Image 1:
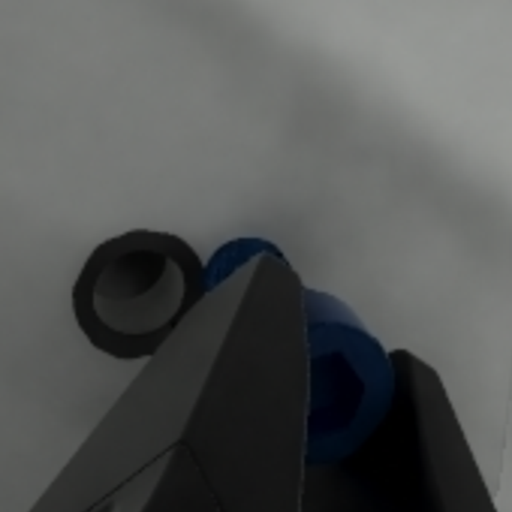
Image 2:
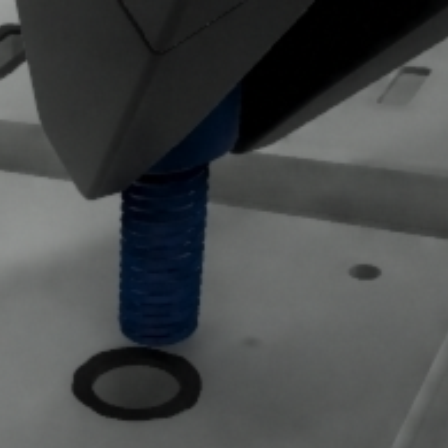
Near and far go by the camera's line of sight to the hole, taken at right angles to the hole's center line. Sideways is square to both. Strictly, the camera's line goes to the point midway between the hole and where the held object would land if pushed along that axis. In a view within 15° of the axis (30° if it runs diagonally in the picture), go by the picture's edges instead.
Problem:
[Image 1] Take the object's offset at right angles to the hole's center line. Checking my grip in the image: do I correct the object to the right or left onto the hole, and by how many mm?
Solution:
Left, 9.5 mm
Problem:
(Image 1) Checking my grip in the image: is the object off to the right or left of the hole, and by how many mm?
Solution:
Right, 9.5 mm
